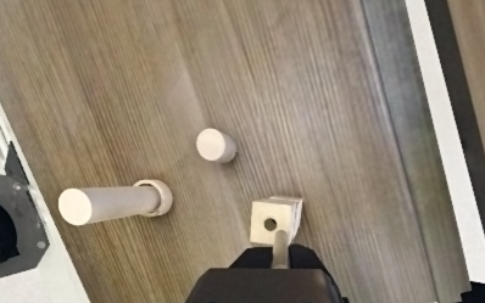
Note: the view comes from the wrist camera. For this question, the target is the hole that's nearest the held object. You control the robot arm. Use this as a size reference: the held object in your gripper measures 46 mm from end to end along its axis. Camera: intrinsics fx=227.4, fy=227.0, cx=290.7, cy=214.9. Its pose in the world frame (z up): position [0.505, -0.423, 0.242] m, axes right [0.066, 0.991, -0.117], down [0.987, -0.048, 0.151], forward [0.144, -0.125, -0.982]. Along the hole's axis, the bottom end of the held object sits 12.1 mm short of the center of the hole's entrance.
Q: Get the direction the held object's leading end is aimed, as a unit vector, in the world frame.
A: [-0.16, -0.14, -0.98]

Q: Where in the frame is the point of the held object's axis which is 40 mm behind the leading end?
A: [280, 265]

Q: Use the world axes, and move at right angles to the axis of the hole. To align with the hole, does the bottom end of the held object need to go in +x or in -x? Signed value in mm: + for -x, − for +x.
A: 5.5

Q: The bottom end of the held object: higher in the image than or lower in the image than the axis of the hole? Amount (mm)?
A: Lower, 4.8 mm

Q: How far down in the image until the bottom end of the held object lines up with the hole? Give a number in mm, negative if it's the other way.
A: -4.8

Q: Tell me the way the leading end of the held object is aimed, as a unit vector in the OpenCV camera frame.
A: [-0.03, -0.29, 0.96]

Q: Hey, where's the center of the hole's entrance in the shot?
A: [270, 224]

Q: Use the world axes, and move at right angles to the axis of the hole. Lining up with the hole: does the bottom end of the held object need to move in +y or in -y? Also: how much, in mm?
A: -y, 9.5 mm

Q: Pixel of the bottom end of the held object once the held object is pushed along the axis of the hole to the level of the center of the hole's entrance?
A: [283, 231]

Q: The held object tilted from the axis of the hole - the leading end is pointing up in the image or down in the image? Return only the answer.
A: Up

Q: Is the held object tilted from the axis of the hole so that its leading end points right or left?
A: Left

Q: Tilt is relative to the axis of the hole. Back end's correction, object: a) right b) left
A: b

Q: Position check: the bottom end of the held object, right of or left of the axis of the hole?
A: Right

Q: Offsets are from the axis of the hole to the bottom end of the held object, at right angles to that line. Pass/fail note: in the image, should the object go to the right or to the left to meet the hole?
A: To the left

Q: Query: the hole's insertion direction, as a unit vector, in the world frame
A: [0.00, 0.00, -1.00]
